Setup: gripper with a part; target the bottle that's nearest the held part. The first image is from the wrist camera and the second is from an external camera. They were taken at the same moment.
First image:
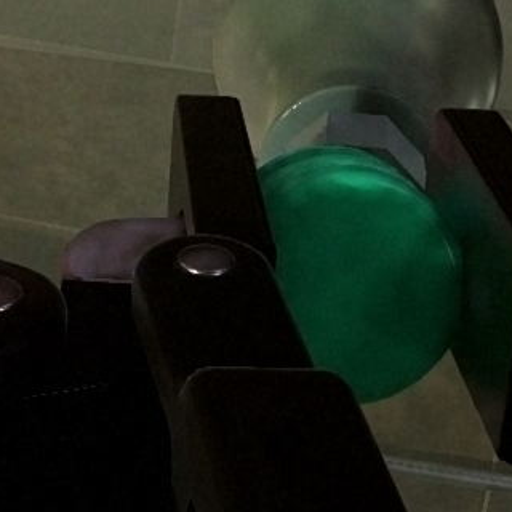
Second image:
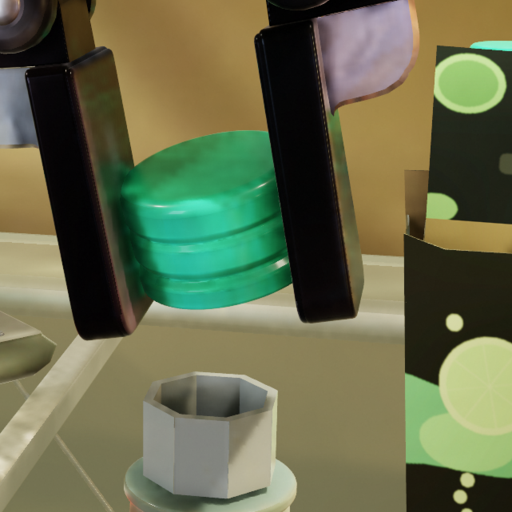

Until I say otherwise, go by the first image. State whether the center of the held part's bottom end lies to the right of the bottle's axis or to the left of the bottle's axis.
Left
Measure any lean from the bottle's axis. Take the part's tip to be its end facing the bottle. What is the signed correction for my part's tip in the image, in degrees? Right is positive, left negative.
12°
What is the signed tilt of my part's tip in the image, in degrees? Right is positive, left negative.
-12°
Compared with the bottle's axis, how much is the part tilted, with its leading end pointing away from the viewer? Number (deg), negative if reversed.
+11
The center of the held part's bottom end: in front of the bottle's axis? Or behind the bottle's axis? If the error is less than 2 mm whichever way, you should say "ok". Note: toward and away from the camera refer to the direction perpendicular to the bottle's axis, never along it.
In front
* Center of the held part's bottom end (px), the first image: (323, 253)
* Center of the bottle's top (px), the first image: (350, 214)
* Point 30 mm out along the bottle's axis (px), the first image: (346, 327)
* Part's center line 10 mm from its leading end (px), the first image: (341, 278)
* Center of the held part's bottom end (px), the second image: (230, 265)
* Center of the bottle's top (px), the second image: (211, 395)
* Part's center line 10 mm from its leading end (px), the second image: (215, 201)
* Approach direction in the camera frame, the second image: [0.01, 0.95, 0.30]
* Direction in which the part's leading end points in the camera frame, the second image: [0.25, 0.87, 0.42]
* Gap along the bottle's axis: 21.2 mm
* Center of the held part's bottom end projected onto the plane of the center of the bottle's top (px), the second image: (228, 407)
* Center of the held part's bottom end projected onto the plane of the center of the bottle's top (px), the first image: (328, 180)
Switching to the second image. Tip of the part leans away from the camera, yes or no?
Yes
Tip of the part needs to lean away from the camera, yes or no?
No
